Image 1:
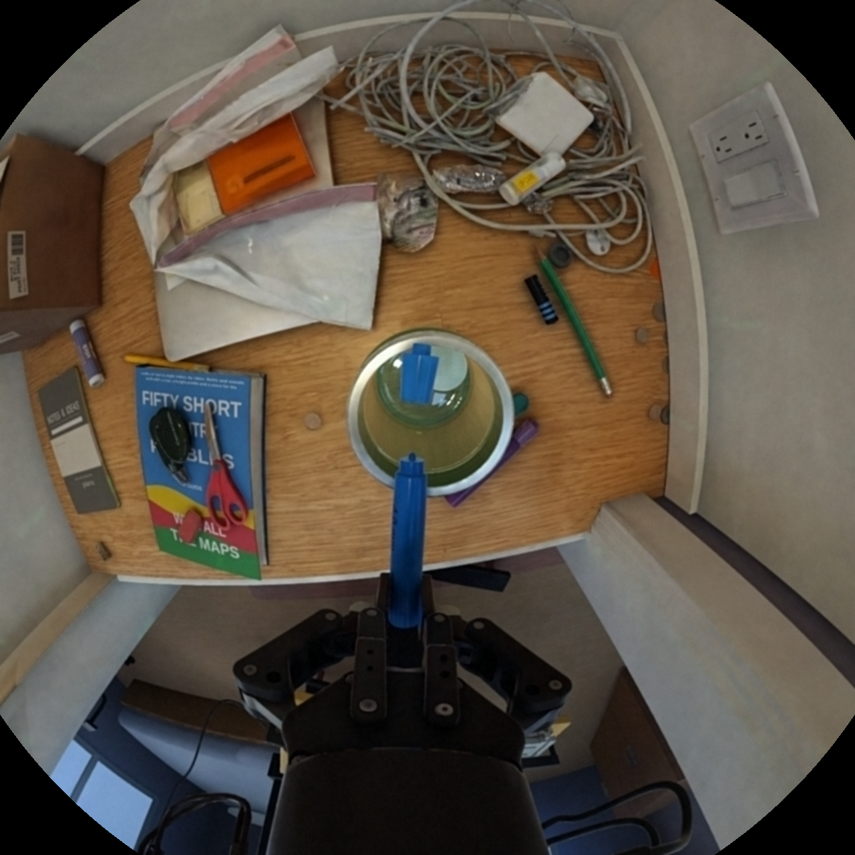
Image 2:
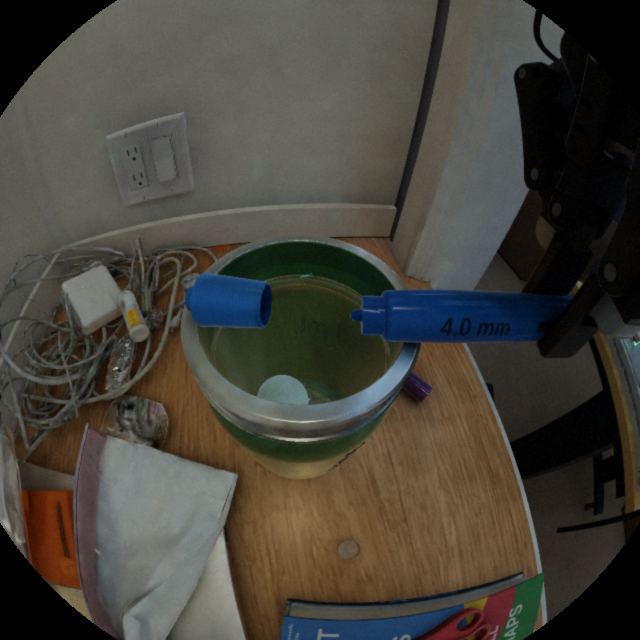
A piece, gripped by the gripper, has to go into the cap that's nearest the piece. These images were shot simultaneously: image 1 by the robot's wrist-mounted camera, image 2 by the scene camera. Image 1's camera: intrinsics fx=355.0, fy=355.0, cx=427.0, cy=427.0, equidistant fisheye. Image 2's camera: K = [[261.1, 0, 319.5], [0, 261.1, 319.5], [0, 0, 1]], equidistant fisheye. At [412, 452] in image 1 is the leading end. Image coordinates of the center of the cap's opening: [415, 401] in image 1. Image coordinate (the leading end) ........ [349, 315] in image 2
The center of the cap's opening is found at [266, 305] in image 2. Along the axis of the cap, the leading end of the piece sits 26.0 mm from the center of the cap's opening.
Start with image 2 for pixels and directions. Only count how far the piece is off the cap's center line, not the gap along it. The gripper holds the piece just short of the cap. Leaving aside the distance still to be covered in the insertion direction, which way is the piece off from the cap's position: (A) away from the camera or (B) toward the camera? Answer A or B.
A
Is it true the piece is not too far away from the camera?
No
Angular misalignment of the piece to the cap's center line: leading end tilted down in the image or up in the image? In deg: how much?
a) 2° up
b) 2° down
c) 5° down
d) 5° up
c
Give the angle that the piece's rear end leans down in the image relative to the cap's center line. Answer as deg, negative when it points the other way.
-5
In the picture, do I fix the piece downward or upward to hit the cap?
Fix it upward in the picture.
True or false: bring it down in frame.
False
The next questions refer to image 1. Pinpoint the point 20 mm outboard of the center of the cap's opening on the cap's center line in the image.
[410, 441]
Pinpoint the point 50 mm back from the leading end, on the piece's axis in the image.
[407, 543]
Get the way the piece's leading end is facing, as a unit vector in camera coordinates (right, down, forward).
[0.06, -0.99, -0.12]
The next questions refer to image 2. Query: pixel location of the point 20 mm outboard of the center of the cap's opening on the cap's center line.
[331, 311]
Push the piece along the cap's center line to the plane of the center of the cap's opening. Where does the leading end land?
[268, 307]
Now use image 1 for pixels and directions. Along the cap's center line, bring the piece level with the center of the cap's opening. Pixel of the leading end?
[418, 400]
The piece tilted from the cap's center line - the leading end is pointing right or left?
Left
